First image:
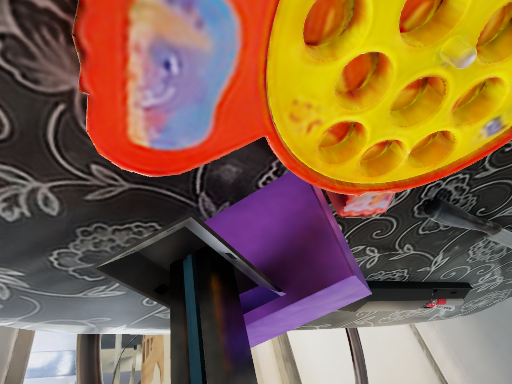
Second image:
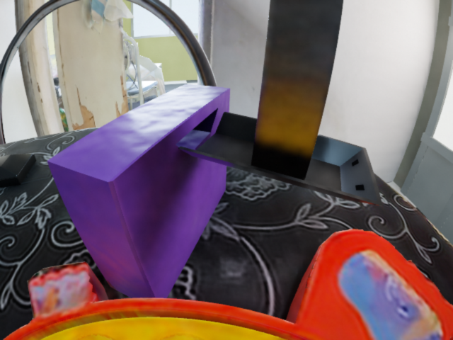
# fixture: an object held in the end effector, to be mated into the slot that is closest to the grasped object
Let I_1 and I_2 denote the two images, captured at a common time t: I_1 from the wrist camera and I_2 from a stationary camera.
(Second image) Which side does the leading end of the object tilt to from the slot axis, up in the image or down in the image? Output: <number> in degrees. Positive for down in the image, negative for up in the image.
-4

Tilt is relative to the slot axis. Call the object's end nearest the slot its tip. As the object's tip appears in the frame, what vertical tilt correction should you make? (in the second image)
Tip tilted down

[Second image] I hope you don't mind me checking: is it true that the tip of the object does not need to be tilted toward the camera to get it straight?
No
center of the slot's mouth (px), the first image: [244, 303]
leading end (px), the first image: [241, 300]
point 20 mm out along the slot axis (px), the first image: [219, 291]
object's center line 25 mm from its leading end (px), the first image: [210, 280]
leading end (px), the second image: [205, 135]
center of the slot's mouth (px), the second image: [200, 132]
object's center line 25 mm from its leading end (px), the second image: [264, 150]
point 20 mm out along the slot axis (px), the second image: [249, 140]
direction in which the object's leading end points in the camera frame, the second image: [-0.93, -0.27, 0.27]
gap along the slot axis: 1.6 mm
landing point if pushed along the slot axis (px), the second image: [201, 135]
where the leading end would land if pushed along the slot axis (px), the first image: [242, 301]

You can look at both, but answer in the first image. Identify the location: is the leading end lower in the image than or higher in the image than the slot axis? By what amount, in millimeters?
0.5 mm higher
